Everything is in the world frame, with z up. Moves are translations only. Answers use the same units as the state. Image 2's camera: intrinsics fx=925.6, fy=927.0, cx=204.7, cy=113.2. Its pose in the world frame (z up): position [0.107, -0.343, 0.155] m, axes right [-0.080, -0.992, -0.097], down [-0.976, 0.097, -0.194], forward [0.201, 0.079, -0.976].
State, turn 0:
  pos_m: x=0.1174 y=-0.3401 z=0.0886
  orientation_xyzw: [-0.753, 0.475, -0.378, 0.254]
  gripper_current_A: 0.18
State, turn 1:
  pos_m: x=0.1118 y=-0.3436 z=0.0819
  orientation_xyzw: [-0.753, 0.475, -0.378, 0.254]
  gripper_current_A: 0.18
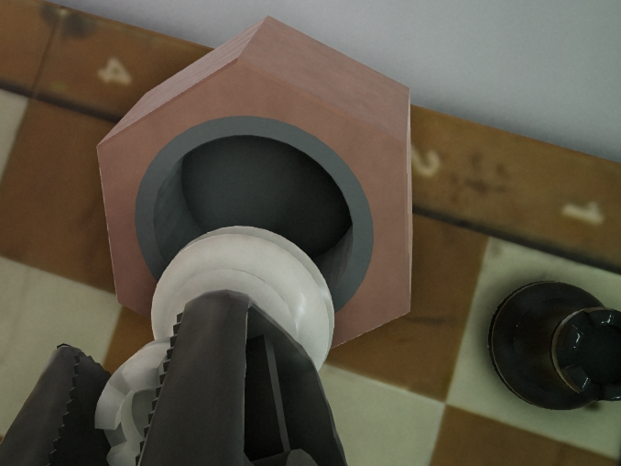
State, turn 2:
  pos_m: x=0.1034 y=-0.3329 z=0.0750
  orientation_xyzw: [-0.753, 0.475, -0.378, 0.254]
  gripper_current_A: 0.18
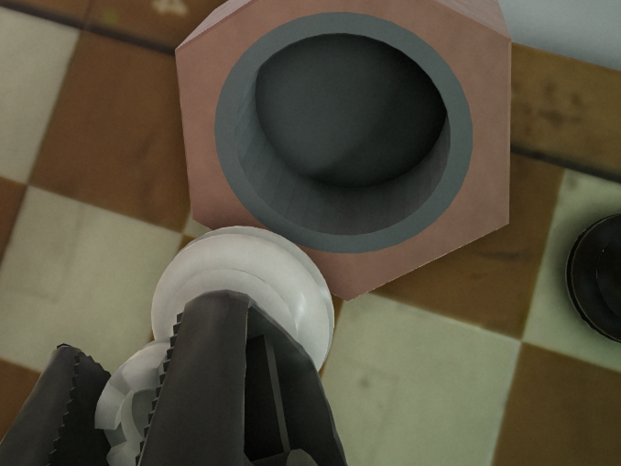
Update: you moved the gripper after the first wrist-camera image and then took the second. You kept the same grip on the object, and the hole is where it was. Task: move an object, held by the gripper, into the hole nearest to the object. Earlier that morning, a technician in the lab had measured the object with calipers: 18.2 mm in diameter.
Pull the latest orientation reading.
[-0.753, 0.475, -0.378, 0.254]
